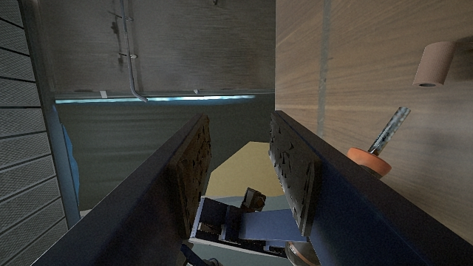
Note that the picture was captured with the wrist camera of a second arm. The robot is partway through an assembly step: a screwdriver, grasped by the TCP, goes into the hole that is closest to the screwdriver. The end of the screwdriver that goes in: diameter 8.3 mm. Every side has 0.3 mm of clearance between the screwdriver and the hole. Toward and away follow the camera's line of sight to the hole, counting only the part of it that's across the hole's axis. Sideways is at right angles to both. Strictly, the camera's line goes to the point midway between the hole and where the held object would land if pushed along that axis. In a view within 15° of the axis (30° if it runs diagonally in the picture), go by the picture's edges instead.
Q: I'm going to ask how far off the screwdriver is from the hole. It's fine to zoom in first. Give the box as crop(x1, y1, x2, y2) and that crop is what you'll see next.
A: crop(360, 70, 460, 170)
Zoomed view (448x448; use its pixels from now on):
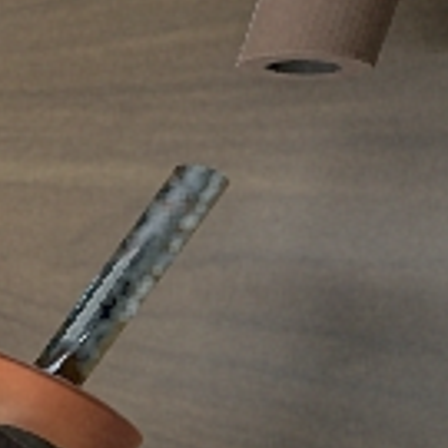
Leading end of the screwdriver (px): (202, 175)
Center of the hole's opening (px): (301, 67)
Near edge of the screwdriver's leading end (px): (206, 166)
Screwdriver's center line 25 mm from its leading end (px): (123, 284)
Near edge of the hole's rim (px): (305, 60)
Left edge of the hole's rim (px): (266, 66)
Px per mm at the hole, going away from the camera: 1.7
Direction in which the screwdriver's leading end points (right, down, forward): [0.53, -0.84, -0.09]
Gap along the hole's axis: 21.4 mm
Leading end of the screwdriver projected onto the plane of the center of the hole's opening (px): (241, 63)
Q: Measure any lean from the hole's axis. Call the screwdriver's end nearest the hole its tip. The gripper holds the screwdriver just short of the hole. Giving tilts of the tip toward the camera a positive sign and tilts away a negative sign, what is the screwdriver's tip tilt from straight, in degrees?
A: -15°
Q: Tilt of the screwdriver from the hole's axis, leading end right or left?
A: Right
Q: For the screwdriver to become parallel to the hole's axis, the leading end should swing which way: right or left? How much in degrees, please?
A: 13° left
